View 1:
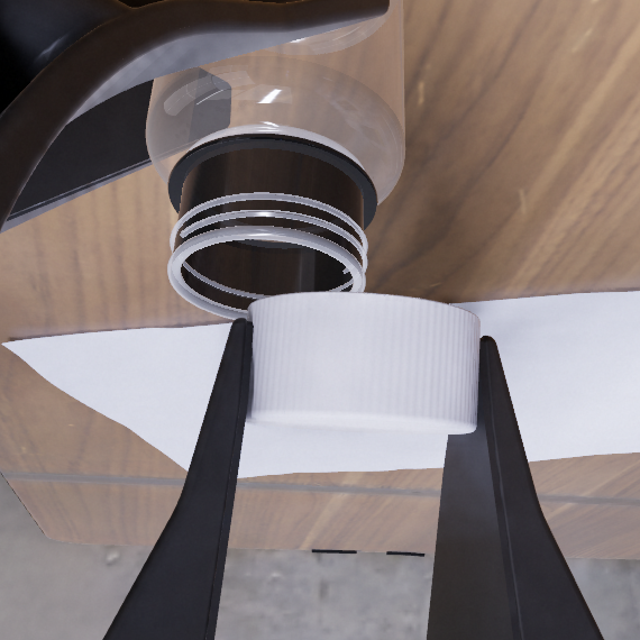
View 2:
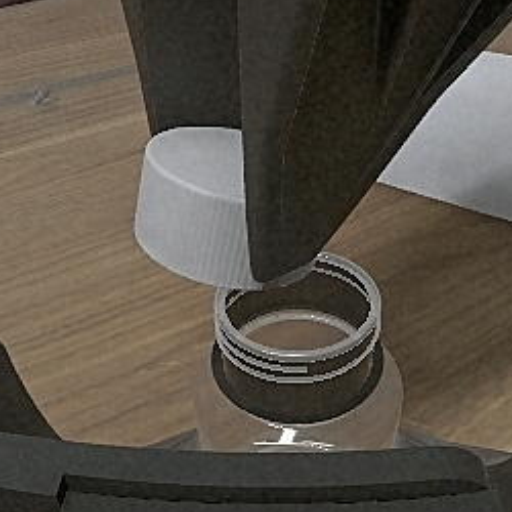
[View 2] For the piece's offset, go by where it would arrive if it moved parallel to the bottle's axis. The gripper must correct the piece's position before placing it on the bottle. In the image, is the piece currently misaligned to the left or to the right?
To the left
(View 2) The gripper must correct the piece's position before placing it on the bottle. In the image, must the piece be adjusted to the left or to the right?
To the right
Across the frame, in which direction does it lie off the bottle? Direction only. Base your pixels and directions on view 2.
left
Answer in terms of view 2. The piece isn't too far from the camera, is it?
Yes, it is.
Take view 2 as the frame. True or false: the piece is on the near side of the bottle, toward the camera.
False
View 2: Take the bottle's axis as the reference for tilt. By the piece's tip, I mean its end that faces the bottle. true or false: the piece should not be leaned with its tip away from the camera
false
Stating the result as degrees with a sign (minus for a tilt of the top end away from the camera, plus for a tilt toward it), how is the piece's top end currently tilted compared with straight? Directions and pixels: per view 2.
-8.0°
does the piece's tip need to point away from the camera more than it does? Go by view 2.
yes
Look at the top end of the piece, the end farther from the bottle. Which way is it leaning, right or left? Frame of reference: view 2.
Right
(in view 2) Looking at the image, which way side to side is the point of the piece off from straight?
Left
